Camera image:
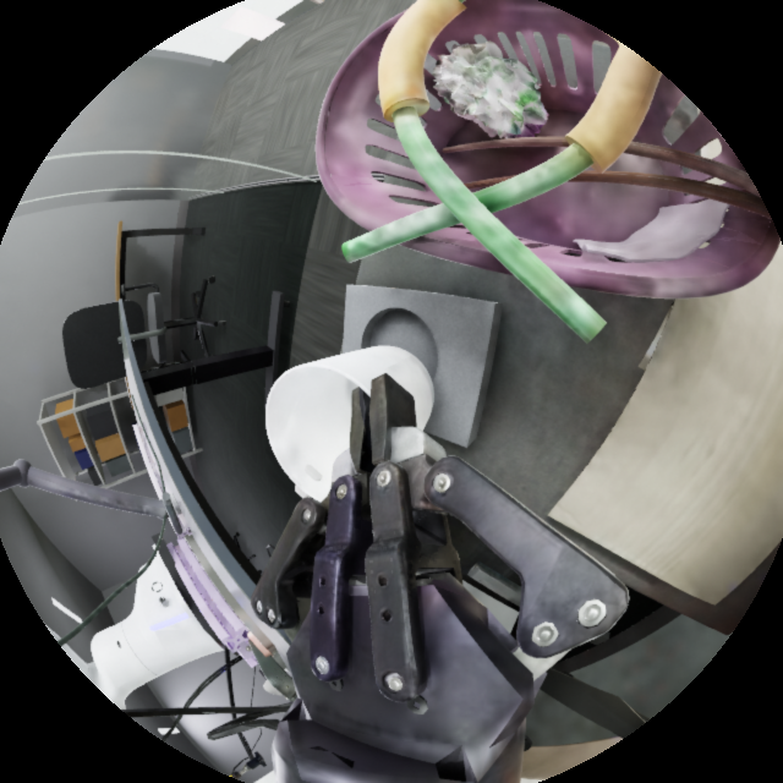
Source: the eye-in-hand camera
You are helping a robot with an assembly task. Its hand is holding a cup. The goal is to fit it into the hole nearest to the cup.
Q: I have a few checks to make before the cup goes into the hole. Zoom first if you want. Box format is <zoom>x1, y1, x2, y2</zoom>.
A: <zoom>250, 290, 490, 530</zoom>
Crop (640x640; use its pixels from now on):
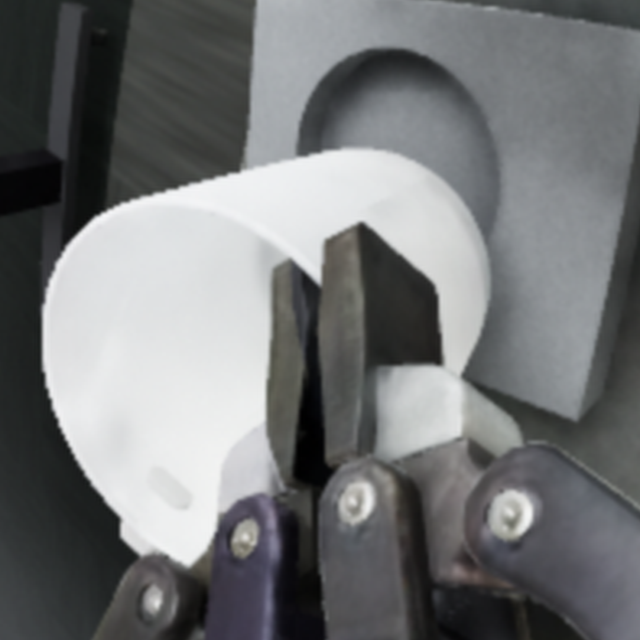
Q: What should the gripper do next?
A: Swing the cup's tail end 5.6 degrees toward the top of the picture and 14.3 degrees to the far side, pivoting on its leading end. Shift the cup 23 mm toward the top of the picture and 6 mm to the near side. Then guide it straight in.
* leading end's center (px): (371, 270)
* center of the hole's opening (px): (389, 171)
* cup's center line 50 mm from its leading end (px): (286, 338)
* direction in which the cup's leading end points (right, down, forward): [0.34, -0.28, 0.90]
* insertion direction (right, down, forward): [0.58, -0.25, 0.78]
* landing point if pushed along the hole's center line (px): (399, 258)
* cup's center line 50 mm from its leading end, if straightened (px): (234, 328)
